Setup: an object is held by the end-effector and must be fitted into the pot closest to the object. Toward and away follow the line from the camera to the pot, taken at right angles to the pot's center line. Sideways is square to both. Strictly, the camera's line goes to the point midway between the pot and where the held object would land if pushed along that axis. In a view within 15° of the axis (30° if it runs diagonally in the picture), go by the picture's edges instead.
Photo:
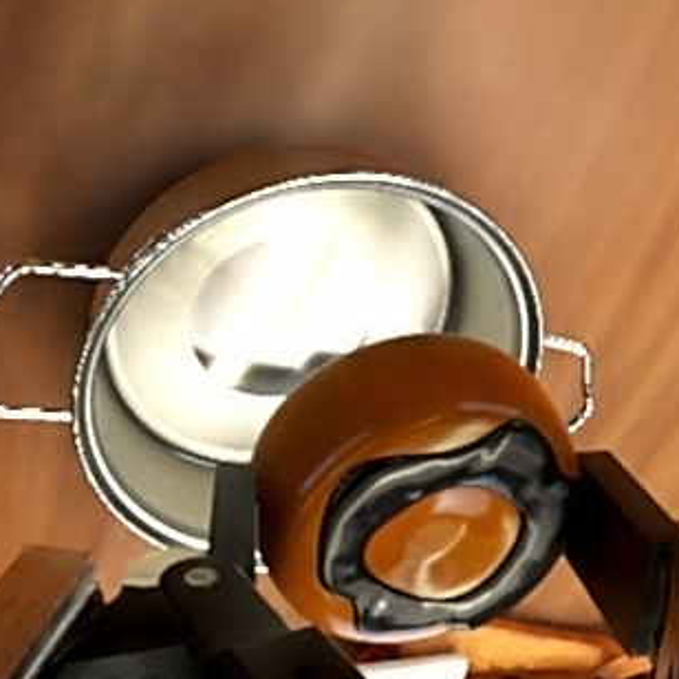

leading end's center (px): [396, 457]
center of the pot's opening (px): [320, 402]
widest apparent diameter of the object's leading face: 297 px
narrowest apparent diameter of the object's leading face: 217 px
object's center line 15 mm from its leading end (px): [420, 507]
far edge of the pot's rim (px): [390, 539]
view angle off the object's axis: 43°
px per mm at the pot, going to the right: 5.0
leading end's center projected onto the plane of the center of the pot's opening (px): [371, 408]
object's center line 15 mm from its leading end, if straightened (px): [422, 509]

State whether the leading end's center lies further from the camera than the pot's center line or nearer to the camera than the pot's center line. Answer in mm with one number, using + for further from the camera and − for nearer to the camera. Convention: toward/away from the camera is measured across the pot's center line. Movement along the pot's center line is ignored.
7.5

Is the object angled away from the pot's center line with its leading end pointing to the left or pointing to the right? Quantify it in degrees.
1° right

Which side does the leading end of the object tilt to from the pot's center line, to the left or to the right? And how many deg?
1° right

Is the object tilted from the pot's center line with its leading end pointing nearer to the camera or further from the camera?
further
